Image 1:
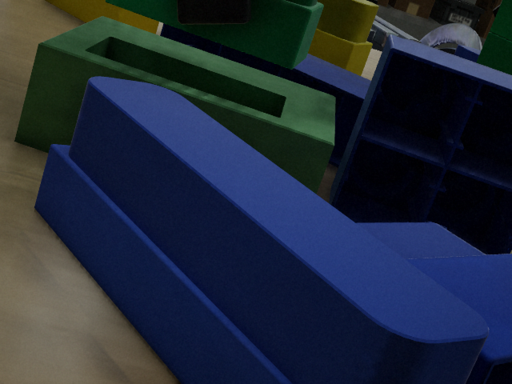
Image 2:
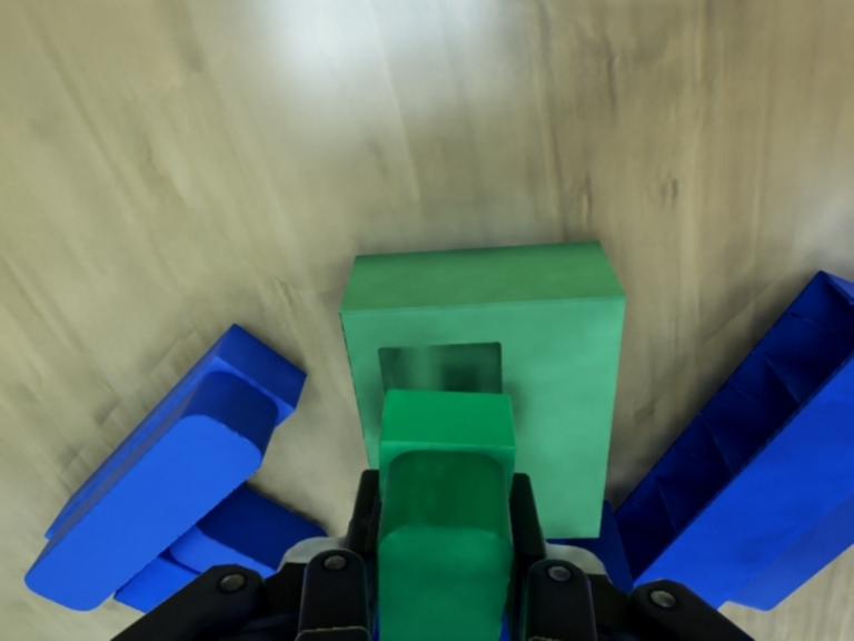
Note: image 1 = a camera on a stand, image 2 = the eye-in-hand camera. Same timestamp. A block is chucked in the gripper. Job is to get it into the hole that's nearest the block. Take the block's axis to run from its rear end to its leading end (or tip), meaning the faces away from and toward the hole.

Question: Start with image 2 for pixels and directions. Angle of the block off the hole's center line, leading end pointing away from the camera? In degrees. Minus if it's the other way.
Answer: 0
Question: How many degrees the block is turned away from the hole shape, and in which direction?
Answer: 6° clockwise
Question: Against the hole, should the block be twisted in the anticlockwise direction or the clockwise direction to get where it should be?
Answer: anticlockwise
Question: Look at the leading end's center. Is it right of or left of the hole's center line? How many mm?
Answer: 1.0 mm left
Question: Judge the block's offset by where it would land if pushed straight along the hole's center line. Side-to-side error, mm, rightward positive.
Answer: -1.0 mm
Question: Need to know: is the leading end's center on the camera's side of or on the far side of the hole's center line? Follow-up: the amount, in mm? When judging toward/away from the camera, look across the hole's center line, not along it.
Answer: 1.7 mm to the far side
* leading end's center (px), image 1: (209, 31)
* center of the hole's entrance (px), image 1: (190, 75)
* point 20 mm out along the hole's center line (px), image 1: (208, 17)
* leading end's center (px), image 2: (442, 478)
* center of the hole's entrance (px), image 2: (446, 433)
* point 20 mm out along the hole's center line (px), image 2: (446, 485)
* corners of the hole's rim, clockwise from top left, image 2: (377, 347), (501, 341), (504, 505), (402, 508)
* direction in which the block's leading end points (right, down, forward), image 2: [0.03, -0.54, 0.84]
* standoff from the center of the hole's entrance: 16.1 mm
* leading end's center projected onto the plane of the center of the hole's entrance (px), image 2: (443, 438)
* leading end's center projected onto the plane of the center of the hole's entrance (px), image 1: (194, 77)
